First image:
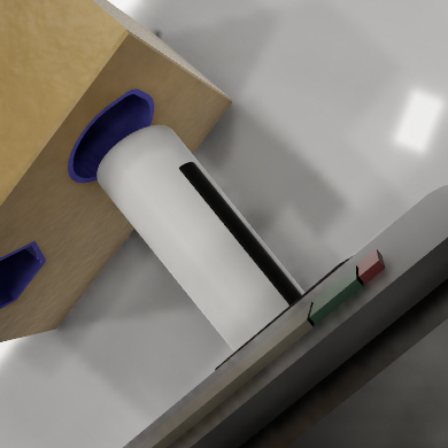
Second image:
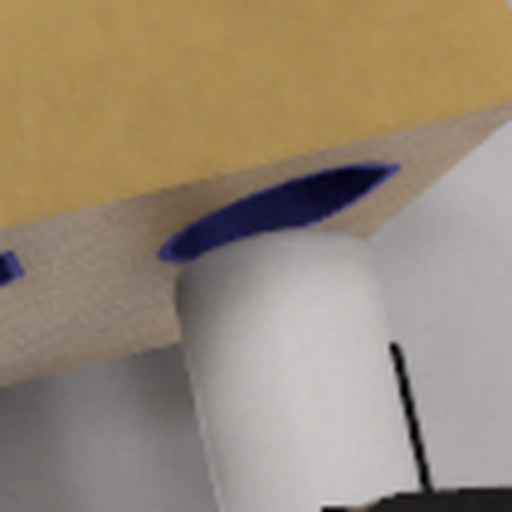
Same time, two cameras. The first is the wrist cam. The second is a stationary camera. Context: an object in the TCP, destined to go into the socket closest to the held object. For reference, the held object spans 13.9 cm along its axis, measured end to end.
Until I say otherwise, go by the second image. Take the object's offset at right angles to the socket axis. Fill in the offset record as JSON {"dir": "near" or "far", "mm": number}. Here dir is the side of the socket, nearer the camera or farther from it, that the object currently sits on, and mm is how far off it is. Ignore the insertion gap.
{"dir": "far", "mm": 2.8}
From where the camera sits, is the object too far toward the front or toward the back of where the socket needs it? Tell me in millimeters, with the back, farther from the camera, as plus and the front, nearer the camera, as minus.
+2.8 mm
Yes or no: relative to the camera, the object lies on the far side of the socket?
Yes
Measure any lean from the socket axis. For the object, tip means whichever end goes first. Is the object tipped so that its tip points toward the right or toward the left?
Its tip points toward the right.
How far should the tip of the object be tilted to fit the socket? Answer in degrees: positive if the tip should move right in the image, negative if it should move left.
-8°
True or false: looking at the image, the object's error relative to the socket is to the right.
False
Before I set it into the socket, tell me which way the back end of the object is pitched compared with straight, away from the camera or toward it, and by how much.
Toward the camera by 6°
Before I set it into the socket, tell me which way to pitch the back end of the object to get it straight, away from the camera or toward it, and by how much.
Away from the camera by 6°
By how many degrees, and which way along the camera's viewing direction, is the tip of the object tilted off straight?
6° away from the camera
